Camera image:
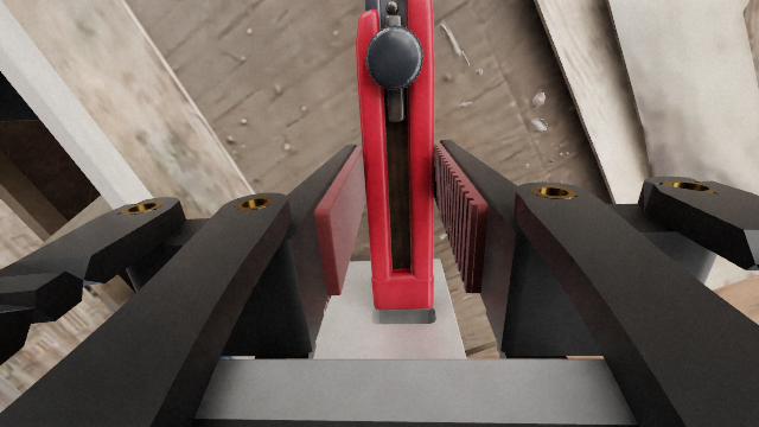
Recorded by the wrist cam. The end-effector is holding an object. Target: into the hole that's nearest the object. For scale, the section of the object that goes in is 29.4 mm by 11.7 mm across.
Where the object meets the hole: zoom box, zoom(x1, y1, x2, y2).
zoom(260, 60, 550, 350)
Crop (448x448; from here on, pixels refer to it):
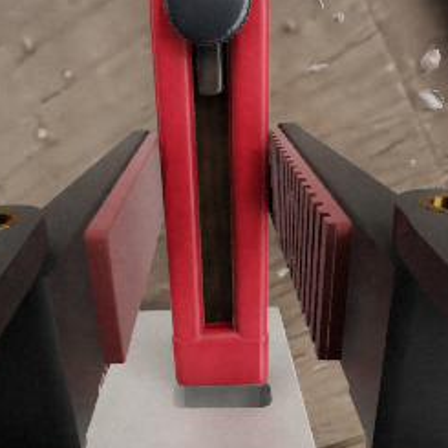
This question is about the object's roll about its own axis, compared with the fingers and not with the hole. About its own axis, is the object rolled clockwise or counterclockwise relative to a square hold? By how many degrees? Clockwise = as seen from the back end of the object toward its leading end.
Counterclockwise, 0.5°
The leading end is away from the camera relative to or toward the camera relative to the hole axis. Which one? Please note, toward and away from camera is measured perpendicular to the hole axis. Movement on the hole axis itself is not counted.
Away
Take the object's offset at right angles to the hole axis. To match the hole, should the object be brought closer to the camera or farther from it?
Closer
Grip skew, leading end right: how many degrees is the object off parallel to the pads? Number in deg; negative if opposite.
0.0
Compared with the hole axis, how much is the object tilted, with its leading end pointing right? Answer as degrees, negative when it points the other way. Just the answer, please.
-0.7
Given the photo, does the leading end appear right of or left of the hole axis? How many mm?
0 mm
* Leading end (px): (221, 378)
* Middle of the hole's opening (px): (221, 394)
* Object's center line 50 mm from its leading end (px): (216, 231)
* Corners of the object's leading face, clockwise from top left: (178, 369), (264, 367), (268, 388), (176, 390)
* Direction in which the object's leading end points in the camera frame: [0.06, 0.94, 0.34]
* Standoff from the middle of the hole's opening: 1 mm
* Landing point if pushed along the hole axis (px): (221, 381)
